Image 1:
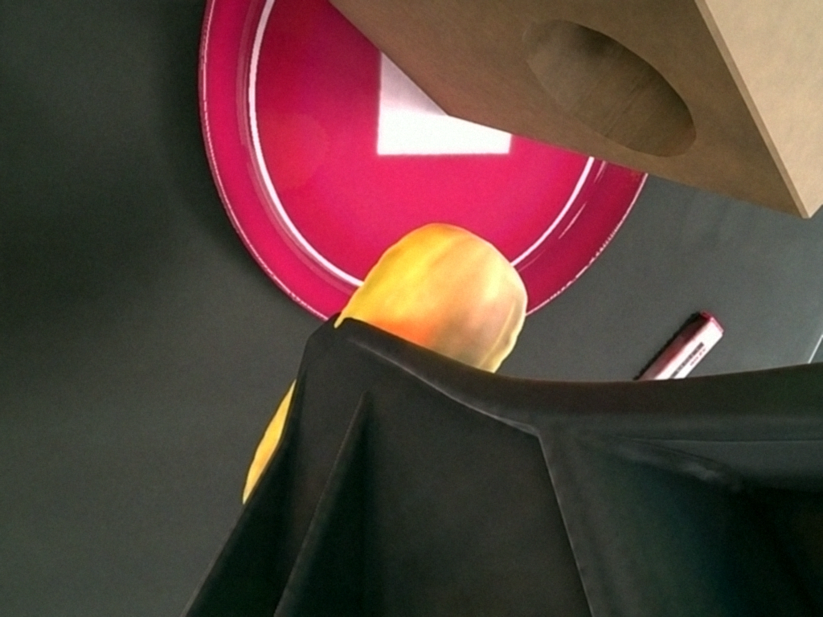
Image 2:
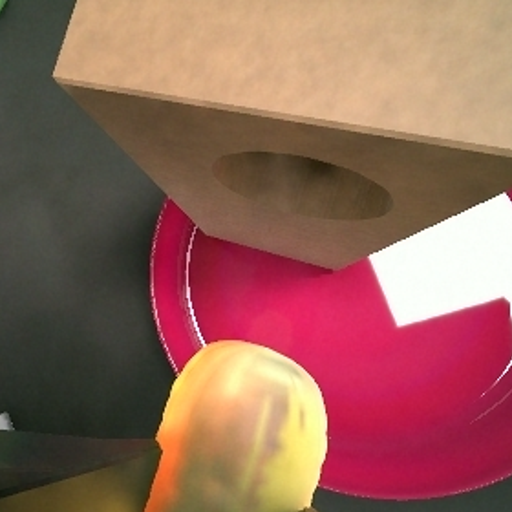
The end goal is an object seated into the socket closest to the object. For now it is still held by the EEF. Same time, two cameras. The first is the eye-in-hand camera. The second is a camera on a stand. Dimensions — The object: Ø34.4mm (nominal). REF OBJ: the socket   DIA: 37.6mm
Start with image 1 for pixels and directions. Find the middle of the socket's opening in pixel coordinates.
[602, 94]
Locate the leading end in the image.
[490, 243]
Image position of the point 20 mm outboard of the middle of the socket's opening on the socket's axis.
[535, 182]
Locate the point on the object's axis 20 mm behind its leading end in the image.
[432, 318]
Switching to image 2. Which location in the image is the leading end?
[264, 346]
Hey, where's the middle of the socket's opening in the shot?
[294, 191]
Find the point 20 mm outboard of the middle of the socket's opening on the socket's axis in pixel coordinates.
[267, 280]
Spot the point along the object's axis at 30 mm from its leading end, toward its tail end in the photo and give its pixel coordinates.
[224, 477]
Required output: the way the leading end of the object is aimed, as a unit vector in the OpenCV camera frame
[0.30, -0.95, 0.02]
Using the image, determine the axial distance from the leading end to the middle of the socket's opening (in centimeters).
3.41 cm
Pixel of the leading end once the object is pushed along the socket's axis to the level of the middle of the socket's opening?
[309, 200]
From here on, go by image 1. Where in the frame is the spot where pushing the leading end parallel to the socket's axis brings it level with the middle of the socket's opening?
[596, 104]
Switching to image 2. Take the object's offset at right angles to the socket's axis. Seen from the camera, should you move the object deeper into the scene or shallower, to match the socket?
Shallower
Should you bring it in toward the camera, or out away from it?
In toward the camera
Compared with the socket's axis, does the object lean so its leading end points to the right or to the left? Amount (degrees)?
0.0 degrees
